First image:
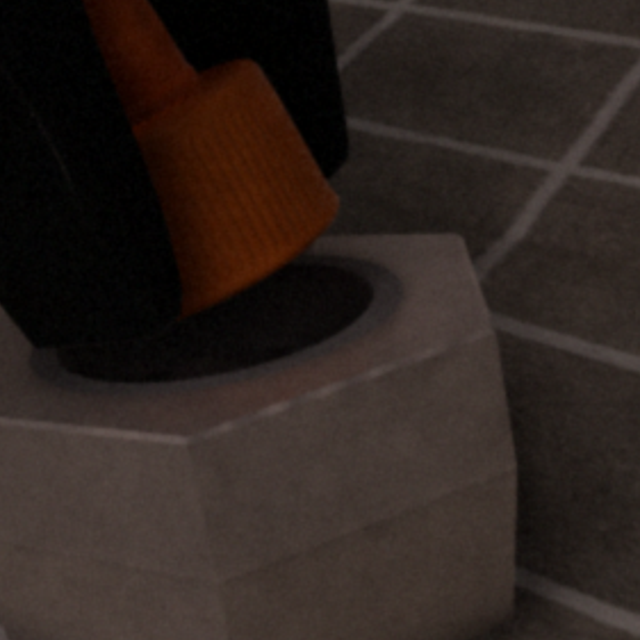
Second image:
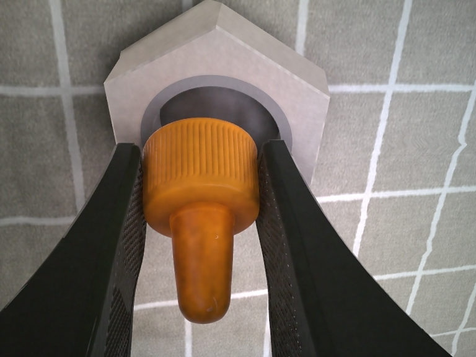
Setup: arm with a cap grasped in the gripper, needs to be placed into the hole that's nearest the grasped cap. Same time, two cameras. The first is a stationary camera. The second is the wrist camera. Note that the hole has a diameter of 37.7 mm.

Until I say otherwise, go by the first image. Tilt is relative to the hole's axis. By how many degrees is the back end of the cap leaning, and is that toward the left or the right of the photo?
15.4°, toward the left.

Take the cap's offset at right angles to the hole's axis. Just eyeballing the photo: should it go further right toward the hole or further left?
It should go further left.

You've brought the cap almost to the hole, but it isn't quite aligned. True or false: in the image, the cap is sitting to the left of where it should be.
False

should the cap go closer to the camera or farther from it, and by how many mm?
closer to the camera, 3.1 mm

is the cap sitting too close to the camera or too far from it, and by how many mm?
too far from the camera, 3.1 mm
